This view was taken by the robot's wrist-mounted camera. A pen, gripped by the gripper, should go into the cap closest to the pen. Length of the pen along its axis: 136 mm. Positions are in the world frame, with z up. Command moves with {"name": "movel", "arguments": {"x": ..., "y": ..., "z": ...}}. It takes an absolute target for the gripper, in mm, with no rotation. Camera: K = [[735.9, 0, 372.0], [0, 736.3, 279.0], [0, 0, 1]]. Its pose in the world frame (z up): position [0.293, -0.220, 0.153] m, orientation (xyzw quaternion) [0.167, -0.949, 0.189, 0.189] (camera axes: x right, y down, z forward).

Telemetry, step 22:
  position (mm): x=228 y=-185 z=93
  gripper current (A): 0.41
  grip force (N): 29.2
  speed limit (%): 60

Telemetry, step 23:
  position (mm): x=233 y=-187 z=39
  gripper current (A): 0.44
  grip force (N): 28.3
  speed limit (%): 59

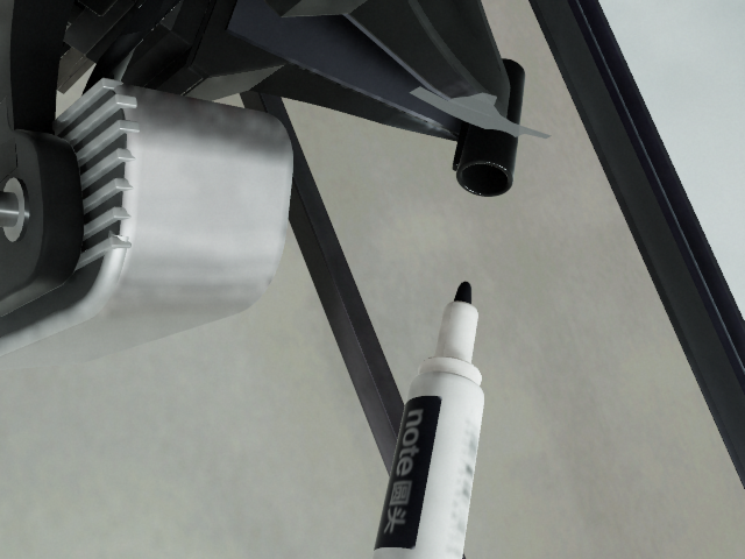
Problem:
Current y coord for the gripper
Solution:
-187 mm

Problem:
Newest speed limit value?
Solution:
59%

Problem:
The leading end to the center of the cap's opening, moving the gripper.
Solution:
{"name": "movel", "arguments": {"x": 229, "y": -221, "z": 29}}
